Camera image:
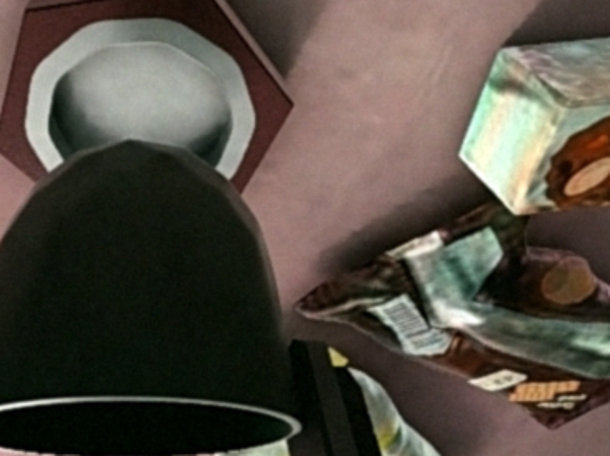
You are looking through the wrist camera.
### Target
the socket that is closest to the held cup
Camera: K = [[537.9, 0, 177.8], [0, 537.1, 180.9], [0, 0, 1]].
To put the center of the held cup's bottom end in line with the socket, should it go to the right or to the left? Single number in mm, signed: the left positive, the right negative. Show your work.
Leading end at (138, 185), socket at (140, 127)
Gap along the axis ≈ 30.6 mm
Pushed straight in, it lands at (140, 131)
Its miss has a component of 0.1 px to the left
Scale that way ≈ 2.93 px/mm
Offset = 0.1 / 2.93 = 0.0 mm
Final answer: 0.0
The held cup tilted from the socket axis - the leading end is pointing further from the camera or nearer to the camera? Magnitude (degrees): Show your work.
If it were straight, the held cup would be seen about 38° from end-on
It's seen about 56° from end-on
Its back end leans 56 - 38 = 18° further from the camera, so its leading end points nearer to the camera
Final answer: nearer, 18 deg
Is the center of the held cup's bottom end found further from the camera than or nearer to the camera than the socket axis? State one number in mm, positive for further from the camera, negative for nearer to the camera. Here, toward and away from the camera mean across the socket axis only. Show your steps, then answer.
Leading end at (138, 185), socket at (140, 127)
Gap along the axis ≈ 30.6 mm
Pushed straight in, it lands at (140, 131)
Its miss has a component of 3.3 px further from the camera
Scale that way ≈ 2.49 px/mm
Offset = 3.3 / 2.49 = 1.3 mm
Final answer: 1.3
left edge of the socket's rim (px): (47, 123)
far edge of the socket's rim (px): (137, 199)
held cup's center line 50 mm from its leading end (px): (132, 354)
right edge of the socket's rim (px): (232, 132)
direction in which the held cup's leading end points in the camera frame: [-0.01, -0.83, 0.56]
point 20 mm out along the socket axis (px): (139, 161)
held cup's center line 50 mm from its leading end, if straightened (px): (132, 321)
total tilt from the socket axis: 19 deg
